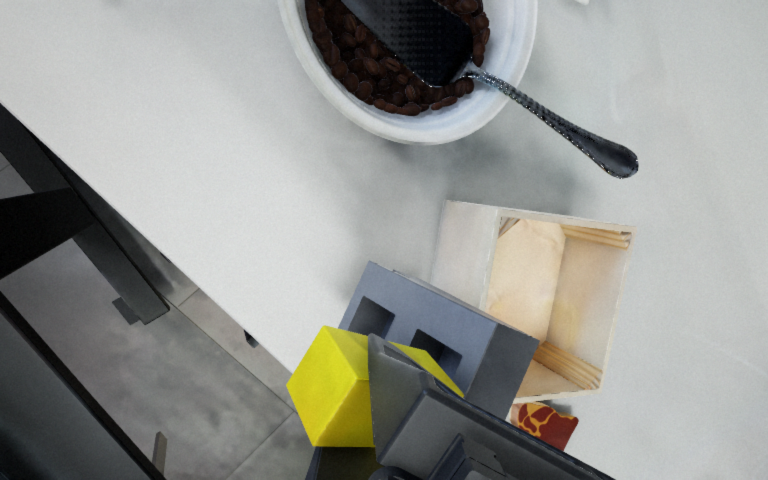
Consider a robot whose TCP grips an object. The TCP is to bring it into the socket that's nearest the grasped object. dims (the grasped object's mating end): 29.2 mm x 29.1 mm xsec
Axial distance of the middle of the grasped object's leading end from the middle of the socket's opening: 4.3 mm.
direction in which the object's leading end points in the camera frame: [0.70, 0.32, 0.64]
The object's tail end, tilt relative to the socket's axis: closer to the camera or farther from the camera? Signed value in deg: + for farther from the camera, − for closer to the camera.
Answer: +1
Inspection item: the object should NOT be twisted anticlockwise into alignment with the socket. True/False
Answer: False
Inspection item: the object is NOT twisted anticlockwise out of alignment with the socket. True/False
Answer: True
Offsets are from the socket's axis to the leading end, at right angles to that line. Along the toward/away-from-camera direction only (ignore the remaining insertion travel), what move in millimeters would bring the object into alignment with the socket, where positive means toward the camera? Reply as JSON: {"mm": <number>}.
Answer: {"mm": -6.4}
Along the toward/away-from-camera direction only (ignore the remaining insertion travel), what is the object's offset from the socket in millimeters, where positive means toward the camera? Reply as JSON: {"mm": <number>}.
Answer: {"mm": 6.4}
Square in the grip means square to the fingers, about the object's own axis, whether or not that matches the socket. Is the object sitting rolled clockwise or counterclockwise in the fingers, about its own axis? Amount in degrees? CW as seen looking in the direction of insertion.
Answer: clockwise, 1 deg
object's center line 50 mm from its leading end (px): (340, 386)
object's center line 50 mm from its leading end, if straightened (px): (342, 383)
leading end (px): (426, 397)
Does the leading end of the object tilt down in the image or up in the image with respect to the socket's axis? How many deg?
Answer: up, 1 deg
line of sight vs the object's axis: 39 deg
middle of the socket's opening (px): (425, 371)
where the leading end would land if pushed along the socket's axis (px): (432, 398)
